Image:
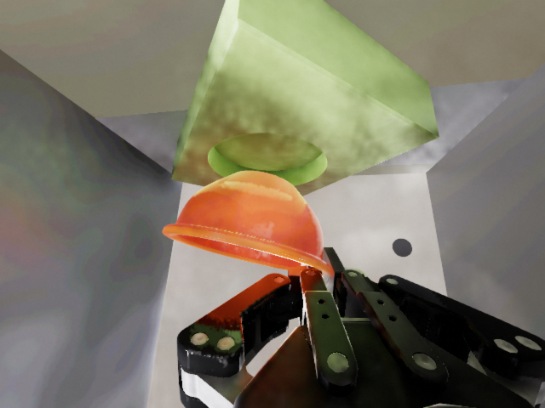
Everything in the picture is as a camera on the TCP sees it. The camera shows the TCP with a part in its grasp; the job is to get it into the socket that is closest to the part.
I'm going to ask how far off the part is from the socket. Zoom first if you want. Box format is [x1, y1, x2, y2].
[140, 60, 390, 310]
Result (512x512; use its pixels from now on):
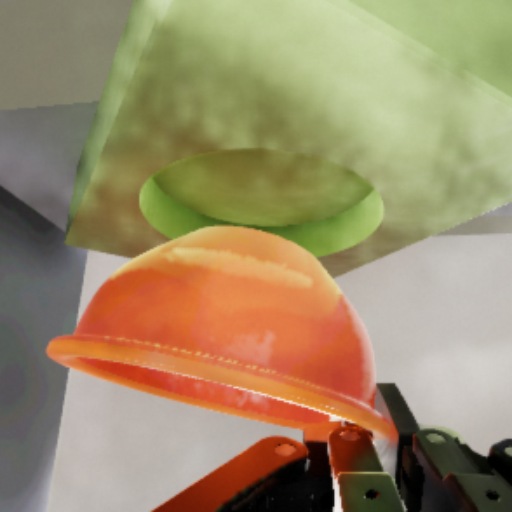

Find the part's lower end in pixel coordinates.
(255, 258)

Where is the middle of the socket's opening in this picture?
(261, 218)

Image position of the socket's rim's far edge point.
(259, 260)

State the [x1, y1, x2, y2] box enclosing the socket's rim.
[139, 148, 383, 261]

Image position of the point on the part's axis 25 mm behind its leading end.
(238, 323)

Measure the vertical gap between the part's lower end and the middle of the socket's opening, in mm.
8.8

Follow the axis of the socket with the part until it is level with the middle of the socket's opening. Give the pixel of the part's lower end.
(256, 236)

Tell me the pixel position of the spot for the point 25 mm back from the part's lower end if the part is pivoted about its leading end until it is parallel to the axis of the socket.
(252, 325)

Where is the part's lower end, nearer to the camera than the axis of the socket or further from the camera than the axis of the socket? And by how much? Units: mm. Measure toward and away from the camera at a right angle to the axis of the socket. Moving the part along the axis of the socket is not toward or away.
15.0 mm further

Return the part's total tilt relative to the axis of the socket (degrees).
11
